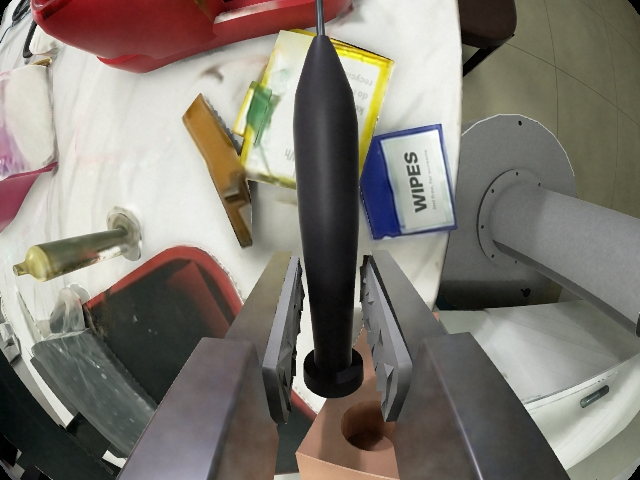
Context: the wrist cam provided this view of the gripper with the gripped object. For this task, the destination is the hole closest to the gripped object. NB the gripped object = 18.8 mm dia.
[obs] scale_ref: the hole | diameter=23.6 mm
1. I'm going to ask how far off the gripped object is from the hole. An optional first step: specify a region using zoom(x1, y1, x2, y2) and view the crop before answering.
zoom(130, 100, 490, 460)
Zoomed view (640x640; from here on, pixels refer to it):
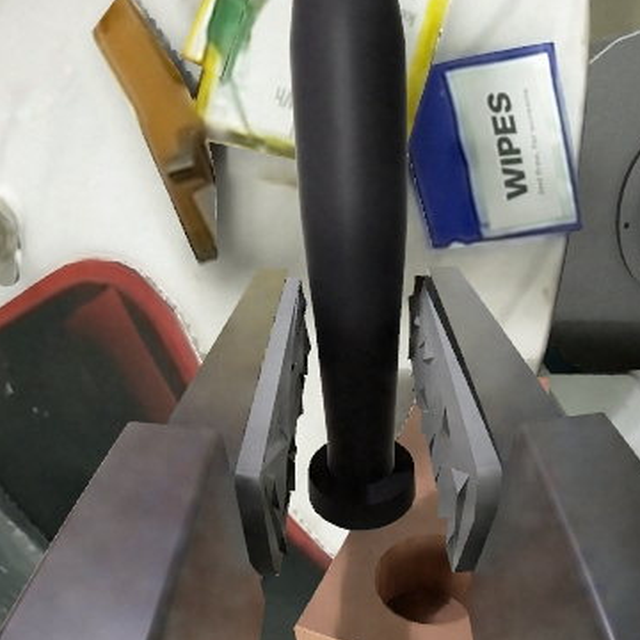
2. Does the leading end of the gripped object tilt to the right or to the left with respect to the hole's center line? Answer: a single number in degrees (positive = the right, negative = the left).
1
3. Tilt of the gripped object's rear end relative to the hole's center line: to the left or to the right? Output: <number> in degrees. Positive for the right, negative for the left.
-1
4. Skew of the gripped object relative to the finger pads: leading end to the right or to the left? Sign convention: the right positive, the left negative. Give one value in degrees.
1
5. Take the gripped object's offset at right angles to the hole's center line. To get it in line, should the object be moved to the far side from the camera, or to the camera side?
To the camera side, 2 mm.
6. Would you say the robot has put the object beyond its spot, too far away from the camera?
Yes
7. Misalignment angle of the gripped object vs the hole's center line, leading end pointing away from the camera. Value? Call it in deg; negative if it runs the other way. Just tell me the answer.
1
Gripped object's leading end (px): (362, 498)
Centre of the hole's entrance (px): (433, 576)
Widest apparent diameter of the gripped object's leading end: 100 px
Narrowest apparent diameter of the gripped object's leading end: 71 px
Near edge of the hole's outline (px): (431, 625)
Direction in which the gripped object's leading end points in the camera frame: [0.05, 0.95, 0.31]
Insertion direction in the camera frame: [0.03, 0.96, 0.29]
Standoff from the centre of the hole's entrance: 21 mm
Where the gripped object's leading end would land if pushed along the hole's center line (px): (361, 563)
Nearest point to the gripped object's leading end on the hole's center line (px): (444, 511)
